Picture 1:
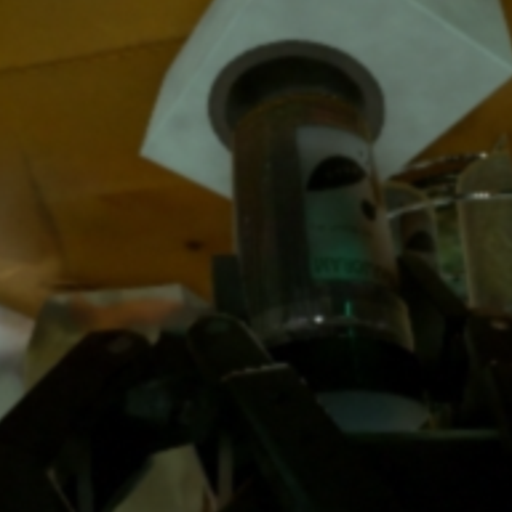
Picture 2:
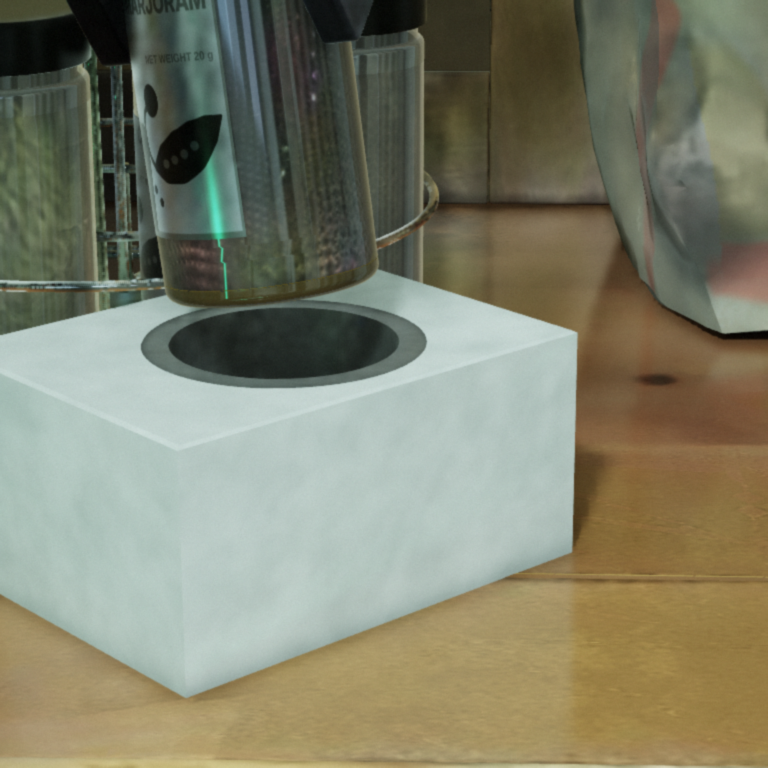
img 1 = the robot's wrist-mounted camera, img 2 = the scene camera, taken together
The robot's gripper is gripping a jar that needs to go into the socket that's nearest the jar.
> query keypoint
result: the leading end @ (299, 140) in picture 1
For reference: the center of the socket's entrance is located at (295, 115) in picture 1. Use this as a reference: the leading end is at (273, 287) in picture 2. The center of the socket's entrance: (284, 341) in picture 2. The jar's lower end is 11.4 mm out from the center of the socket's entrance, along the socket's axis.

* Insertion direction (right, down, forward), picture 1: [0.12, -0.75, 0.65]
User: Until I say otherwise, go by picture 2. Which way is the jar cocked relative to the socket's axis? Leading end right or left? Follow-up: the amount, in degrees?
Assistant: Right, 6 degrees
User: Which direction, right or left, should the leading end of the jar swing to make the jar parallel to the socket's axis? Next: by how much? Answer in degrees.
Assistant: Left, 6 degrees
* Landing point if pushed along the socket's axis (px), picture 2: (274, 340)
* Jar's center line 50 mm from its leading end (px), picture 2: (240, 41)
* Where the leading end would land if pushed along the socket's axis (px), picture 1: (301, 116)
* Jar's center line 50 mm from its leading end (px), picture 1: (314, 274)
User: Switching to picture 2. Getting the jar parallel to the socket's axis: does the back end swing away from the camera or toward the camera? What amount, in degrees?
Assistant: Toward, 7 degrees
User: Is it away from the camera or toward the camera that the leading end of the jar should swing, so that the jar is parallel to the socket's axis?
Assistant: Away
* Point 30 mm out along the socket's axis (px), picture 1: (288, 180)
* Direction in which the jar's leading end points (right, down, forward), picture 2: [0.12, 0.97, 0.21]
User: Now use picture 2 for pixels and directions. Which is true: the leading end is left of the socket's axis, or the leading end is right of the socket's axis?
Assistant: Left
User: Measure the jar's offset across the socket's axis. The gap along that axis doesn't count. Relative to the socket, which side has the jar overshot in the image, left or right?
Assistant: Left
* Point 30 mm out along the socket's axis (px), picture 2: (281, 199)
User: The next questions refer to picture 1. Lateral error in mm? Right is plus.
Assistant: 2 mm
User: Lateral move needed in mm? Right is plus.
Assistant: -2 mm
